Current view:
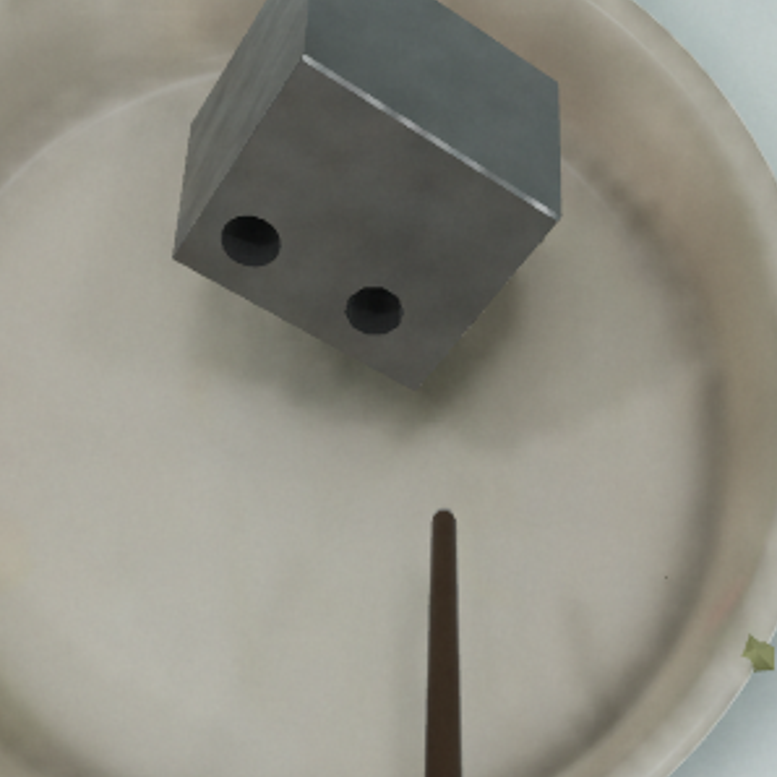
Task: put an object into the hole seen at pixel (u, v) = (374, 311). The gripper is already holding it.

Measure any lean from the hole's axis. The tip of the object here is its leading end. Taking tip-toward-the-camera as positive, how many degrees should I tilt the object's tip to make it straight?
8 degrees
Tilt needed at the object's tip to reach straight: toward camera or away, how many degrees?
Toward, 8°
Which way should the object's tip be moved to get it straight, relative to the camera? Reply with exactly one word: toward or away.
toward
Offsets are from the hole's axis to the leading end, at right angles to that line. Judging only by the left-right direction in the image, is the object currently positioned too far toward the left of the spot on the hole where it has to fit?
No
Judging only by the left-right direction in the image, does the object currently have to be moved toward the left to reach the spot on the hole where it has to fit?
Yes
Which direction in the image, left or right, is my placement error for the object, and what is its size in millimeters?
Right, 12.6 mm
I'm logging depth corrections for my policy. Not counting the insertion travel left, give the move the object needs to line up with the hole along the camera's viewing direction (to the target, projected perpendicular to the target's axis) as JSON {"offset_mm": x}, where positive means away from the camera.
{"offset_mm": -9.9}
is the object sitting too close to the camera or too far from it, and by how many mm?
too far from the camera, 9.9 mm
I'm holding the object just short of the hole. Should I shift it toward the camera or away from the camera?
I should shift it toward the camera.
